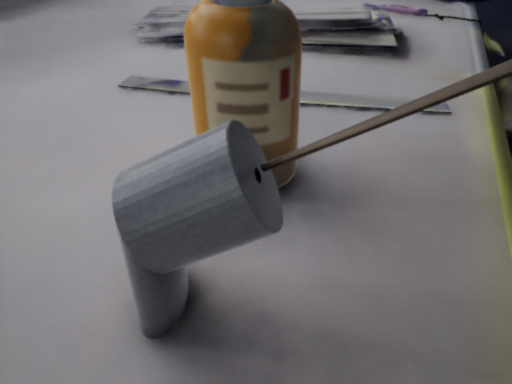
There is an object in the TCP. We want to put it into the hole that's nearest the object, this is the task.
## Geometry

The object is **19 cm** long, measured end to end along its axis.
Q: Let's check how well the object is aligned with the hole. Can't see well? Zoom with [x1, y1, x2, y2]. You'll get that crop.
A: [240, 100, 350, 210]
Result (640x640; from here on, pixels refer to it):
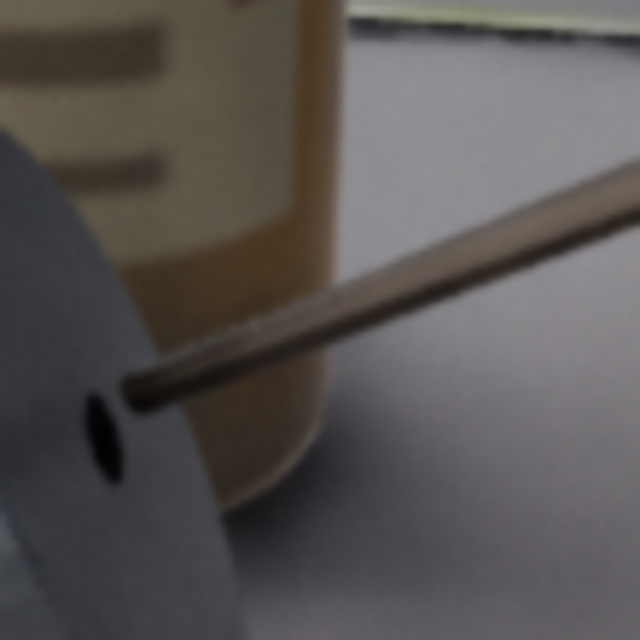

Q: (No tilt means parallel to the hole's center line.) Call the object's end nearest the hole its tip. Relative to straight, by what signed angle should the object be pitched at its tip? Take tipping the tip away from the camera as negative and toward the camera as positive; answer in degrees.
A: +9°

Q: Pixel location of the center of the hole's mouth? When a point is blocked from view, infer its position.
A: x=104, y=438

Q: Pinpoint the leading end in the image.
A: x=130, y=397

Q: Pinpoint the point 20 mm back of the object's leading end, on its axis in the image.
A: x=415, y=281

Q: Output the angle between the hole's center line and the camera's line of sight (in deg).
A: 74

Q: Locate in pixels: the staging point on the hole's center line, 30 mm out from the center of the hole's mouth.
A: x=556, y=252

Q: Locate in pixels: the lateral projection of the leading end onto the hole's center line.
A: x=133, y=426

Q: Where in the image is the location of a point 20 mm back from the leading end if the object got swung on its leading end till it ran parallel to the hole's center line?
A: x=424, y=275

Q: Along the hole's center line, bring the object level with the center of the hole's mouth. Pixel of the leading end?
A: x=101, y=409
